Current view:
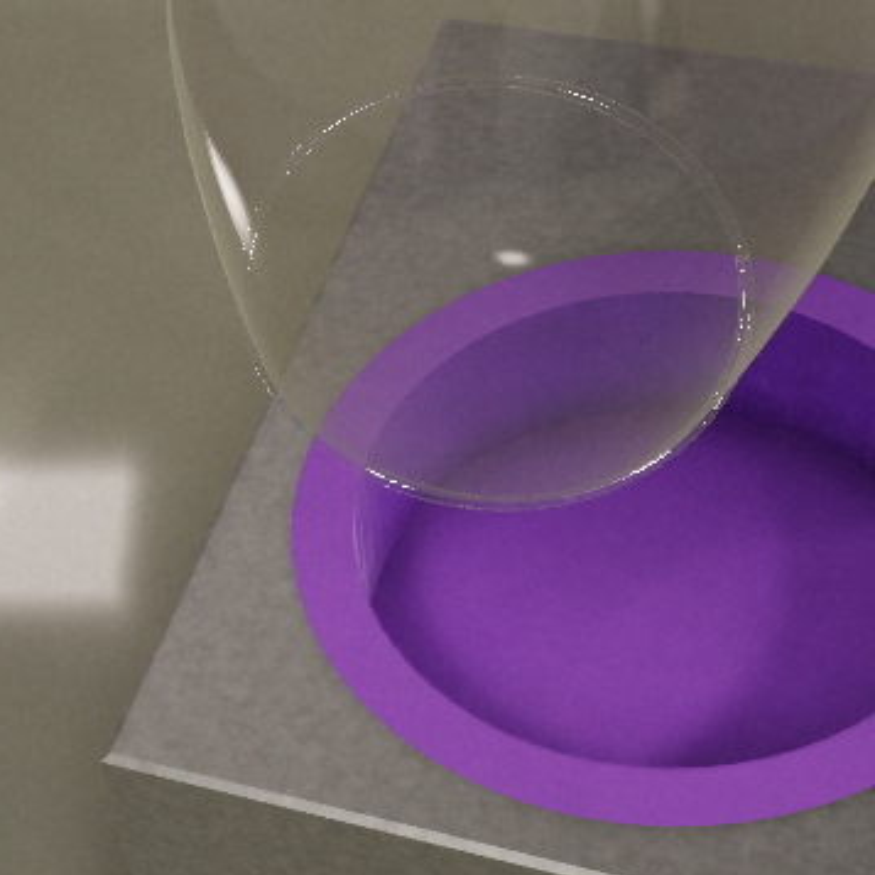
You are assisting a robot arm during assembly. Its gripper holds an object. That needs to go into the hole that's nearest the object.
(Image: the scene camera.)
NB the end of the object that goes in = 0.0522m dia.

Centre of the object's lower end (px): (493,286)
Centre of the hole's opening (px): (661,511)
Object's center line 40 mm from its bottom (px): (534,14)
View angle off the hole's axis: 40°
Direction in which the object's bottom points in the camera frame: [0.06, 0.47, 0.88]
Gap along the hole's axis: 9.4 mm
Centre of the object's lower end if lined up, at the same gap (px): (662,442)
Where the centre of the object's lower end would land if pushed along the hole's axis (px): (497,356)

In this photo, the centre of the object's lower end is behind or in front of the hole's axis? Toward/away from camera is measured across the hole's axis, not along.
Behind

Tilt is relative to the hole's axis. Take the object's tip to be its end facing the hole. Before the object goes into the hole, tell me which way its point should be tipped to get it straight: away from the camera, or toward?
Toward

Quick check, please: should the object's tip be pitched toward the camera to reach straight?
Yes

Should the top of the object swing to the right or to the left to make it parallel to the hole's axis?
Left

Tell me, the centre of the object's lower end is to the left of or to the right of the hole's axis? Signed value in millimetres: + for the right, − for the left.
-14.5

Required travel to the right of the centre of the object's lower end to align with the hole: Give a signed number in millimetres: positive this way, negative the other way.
+14.5
